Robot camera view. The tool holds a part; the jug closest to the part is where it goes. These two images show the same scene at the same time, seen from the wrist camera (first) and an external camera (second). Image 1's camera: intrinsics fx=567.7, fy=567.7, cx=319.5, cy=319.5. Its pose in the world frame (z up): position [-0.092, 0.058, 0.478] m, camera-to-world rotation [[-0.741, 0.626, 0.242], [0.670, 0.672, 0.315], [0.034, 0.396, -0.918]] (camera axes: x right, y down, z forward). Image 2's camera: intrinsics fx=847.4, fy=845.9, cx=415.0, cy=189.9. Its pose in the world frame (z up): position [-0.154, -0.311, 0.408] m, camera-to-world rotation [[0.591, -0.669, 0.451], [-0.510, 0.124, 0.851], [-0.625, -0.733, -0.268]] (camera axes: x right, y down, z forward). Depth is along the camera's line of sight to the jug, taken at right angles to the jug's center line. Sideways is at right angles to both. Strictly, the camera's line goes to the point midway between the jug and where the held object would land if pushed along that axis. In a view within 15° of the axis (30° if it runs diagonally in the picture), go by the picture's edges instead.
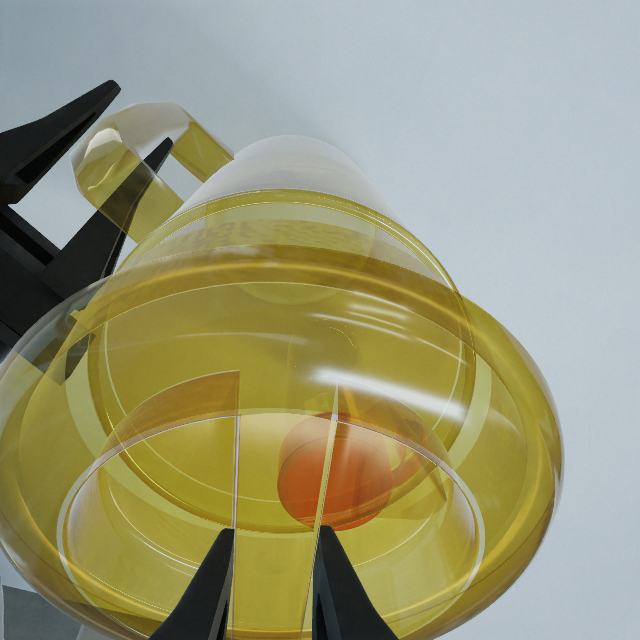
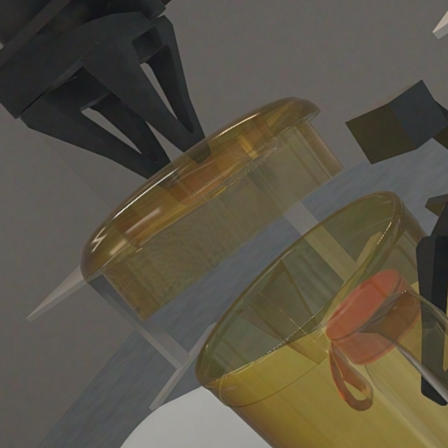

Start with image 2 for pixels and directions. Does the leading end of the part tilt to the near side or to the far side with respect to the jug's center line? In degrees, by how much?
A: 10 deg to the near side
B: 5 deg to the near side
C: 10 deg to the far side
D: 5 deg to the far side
A
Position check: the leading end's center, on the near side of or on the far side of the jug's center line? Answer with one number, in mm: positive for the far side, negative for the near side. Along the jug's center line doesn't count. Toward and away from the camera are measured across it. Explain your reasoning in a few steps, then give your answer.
Image 2: leading end at (245, 242), jug at (295, 280)
Image 1: leading end at (281, 411), jug at (284, 386)
Let g be the gap along the axis, d the offset away from image 2's camera, and s the offset to the right in image 2
s ≈ -5.4 mm
In image 2 it looks 33.0 mm out along the axis: 0.97 g + 0.25 d = 33.0
In image 1 it looks 8.0 mm out along the axis: 0.5 g + 0.76 d + 0.42 s = 8.0
Solving: g = 36.8 mm, d = -10.7 mm
Answer: -10.7
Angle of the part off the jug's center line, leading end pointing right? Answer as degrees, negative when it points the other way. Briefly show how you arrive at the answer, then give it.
Leading end at (245, 242)
50 mm back along its center line: (187, 168)
If it were straight, that would be at (180, 173)
The difference has a component of 8.7 px right
At about 1.93 px/mm, that's 8.7 / 1.93 = 4.5 mm
Its back end leans asin(4.5 / 50) = 5° that way, so its leading end points left
Answer: -5
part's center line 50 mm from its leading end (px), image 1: (274, 553)
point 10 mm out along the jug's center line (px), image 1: (283, 400)
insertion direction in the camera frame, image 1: [-0.03, -0.40, 0.92]
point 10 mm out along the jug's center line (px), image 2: (283, 267)
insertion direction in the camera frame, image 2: [0.63, 0.73, 0.27]
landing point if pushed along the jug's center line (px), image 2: (291, 290)
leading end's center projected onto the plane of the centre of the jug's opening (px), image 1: (284, 358)
